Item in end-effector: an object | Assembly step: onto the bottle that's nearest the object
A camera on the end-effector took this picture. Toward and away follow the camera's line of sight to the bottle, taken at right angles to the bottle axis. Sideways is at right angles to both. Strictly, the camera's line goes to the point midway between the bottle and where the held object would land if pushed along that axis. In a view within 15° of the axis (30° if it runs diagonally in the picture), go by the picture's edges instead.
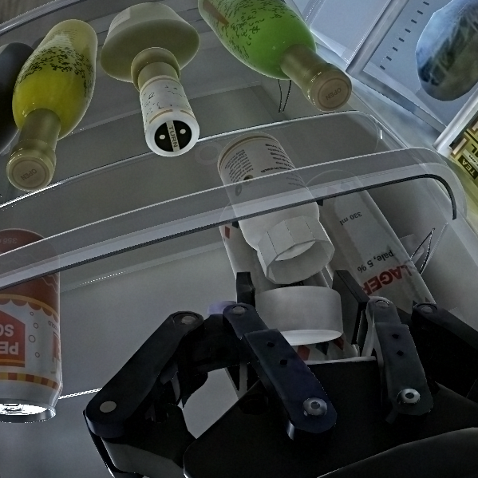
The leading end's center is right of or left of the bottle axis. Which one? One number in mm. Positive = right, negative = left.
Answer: -9.9
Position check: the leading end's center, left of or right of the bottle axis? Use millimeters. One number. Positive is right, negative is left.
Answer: -9.9
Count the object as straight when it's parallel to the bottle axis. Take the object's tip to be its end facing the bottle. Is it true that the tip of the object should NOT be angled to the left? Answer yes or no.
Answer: no
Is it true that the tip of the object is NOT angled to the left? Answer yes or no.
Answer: yes
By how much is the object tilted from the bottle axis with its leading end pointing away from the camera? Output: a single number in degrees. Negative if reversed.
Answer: -5
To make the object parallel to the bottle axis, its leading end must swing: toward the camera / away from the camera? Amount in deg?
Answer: Away, 5°
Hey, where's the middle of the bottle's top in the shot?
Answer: (300,263)
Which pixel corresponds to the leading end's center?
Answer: (294,300)
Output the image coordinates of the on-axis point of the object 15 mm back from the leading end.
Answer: (296,331)
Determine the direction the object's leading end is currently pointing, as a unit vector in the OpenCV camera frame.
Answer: [0.00, -0.93, 0.37]
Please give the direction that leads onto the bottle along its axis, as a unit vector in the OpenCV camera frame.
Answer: [-0.25, -0.81, 0.53]
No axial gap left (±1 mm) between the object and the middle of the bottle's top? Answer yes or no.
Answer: No
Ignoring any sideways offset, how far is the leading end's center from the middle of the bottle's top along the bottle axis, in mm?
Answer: 17.8 mm
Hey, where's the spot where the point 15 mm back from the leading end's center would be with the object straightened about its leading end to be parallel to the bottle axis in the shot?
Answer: (305,328)
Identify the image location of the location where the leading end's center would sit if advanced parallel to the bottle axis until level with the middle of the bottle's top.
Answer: (282,270)
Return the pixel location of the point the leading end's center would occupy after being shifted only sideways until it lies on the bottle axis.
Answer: (314,293)
